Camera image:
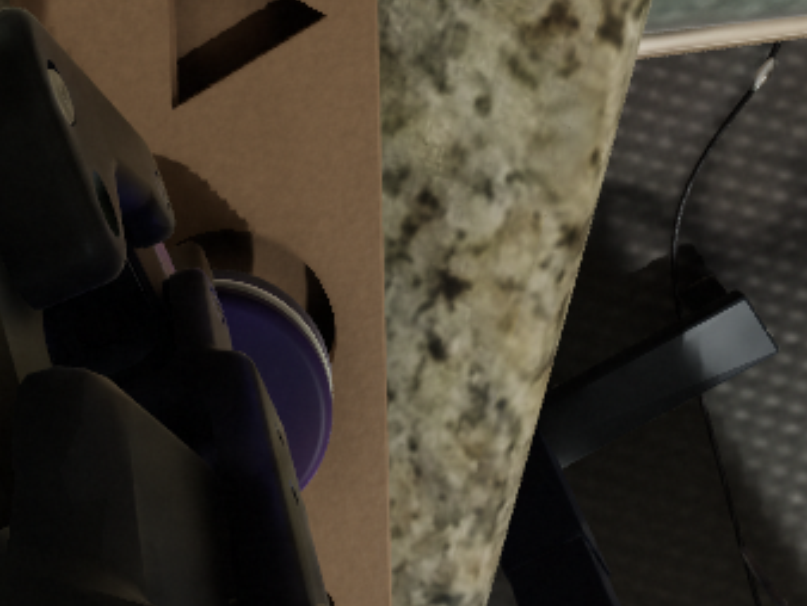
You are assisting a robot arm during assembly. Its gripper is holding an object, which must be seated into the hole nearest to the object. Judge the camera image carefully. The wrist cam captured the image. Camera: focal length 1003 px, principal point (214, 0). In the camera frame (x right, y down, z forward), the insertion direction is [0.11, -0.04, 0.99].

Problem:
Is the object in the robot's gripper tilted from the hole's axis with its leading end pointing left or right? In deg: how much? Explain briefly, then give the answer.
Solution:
Leading end at (220, 378)
10 mm back along its center line: (214, 401)
If it were straight, that would be at (214, 402)
The difference has a component of 0.2 px right
At about 5.89 px/mm, that's 0.2 / 5.89 = 0.0 mm
Its tail end leans asin(0.0 / 10) = 0° that way
So: 0°

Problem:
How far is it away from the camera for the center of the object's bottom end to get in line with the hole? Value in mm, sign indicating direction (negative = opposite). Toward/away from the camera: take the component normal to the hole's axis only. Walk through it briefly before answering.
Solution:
Leading end at (220, 378), hole at (230, 333)
Gap along the axis ≈ 14.2 mm
Pushed straight in, it lands at (227, 347)
Its miss has a component of 14.5 px farther from the camera
Scale that way ≈ 5.01 px/mm
Offset = 14.5 / 5.01 = 2.9 mm
So: -2.9

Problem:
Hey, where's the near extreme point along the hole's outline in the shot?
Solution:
(255, 233)

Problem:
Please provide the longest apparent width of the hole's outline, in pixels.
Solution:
211

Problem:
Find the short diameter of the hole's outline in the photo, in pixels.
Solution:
201

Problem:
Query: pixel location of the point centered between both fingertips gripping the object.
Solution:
(195, 391)

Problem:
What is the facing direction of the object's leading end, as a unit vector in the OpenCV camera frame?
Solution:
[0.10, -0.03, 0.99]

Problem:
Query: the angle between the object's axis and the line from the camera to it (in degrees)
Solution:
23

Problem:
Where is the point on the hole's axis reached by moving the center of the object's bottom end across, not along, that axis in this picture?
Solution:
(223, 362)

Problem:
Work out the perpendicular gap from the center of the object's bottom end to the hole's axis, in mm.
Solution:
2.9
